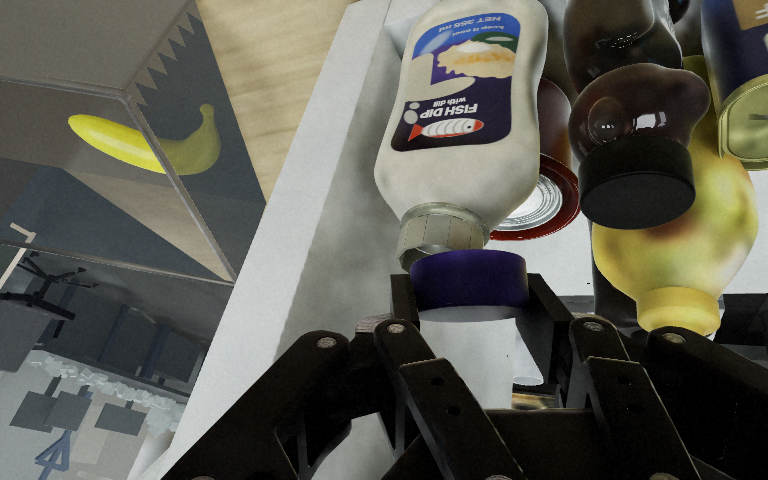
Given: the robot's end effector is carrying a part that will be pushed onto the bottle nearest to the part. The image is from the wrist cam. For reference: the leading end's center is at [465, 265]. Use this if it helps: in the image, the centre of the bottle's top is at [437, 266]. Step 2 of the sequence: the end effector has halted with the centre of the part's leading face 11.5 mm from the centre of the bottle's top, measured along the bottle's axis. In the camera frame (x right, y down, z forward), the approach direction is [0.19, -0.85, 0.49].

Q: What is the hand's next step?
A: Tilt the part's tail end 11° left and 13° to the near side, pivoting on its leading end. Move the part 10 mm left and 27 mm to the far side. Then push it straight on.
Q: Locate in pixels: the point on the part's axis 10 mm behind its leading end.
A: [467, 293]
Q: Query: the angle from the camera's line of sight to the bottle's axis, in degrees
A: 63
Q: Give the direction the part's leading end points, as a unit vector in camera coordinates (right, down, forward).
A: [-0.01, -0.95, 0.30]
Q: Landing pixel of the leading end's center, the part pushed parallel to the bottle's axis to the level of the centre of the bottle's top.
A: [469, 237]
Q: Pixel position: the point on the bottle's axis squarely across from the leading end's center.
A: [434, 291]
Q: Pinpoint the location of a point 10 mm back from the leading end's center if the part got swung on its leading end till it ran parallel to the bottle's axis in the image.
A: [462, 290]
